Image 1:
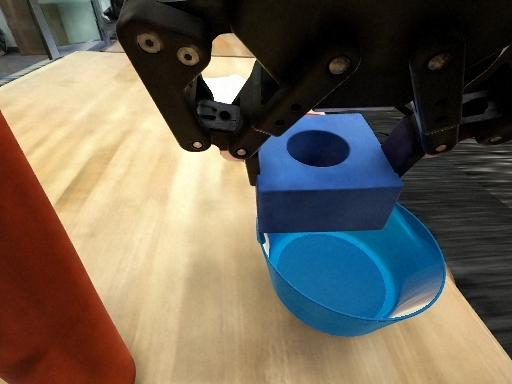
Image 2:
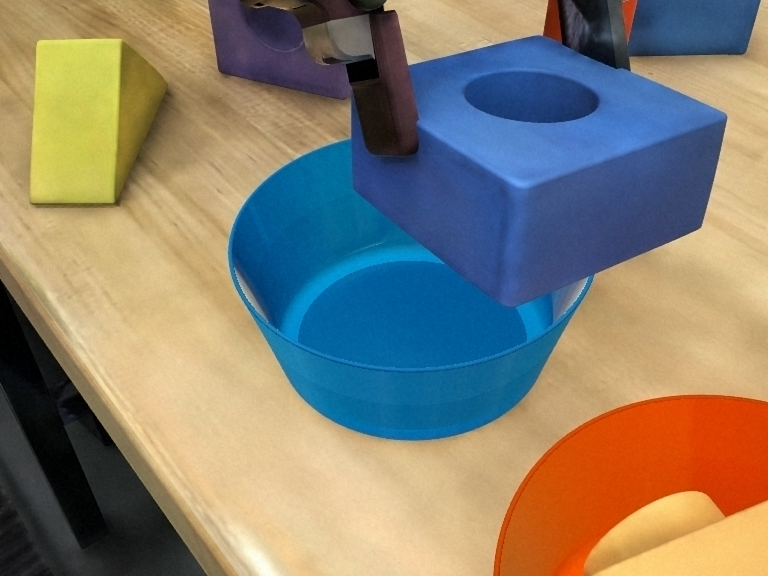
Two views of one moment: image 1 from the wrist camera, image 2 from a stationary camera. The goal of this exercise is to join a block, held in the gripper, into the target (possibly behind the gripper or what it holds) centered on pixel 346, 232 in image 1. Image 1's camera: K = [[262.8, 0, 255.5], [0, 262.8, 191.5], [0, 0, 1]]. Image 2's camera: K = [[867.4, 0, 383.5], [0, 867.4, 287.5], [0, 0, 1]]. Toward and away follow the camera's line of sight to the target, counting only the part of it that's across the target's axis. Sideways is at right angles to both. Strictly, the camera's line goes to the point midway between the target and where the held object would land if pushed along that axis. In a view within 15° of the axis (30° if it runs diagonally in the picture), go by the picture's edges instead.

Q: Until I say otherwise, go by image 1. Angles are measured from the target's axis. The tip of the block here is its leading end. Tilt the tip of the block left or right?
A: Left

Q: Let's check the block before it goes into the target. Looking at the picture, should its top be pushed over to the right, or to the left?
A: Right

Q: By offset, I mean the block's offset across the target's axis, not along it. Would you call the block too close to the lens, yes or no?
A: No

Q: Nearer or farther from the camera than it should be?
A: farther

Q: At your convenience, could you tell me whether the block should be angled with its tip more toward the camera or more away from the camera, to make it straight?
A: Toward

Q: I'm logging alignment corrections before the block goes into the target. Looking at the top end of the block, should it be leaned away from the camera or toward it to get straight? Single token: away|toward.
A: away

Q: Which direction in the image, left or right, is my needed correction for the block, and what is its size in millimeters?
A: Right, 31.6 mm

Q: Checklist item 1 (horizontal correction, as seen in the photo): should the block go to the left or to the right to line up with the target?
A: Right
